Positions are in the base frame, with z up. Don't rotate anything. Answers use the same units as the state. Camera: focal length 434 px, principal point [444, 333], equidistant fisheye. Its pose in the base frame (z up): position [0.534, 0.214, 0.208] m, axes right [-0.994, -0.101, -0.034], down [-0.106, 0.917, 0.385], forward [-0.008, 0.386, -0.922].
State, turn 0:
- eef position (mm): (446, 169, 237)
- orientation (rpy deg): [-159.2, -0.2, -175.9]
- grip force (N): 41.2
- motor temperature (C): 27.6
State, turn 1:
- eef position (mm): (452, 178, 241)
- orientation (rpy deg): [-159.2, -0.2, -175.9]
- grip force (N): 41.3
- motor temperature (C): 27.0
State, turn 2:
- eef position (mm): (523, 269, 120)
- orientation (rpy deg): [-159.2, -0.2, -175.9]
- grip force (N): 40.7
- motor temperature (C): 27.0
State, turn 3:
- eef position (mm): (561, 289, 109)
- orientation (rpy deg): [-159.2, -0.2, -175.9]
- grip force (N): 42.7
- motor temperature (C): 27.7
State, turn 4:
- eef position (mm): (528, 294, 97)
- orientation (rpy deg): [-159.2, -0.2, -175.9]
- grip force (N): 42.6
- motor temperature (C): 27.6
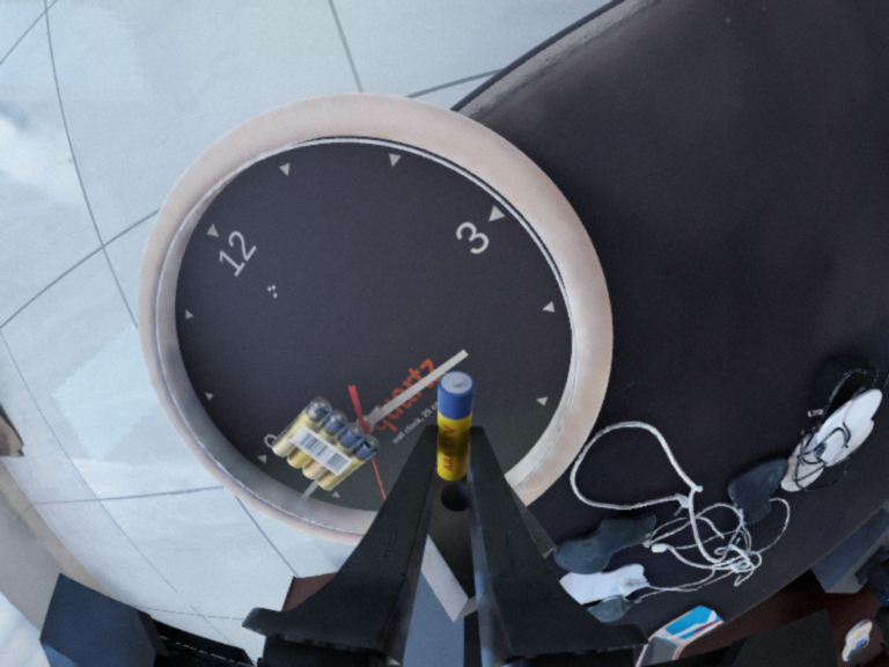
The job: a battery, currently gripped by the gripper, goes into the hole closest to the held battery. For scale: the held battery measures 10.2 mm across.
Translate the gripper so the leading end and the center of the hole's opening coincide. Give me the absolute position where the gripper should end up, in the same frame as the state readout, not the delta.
(525, 300, 105)
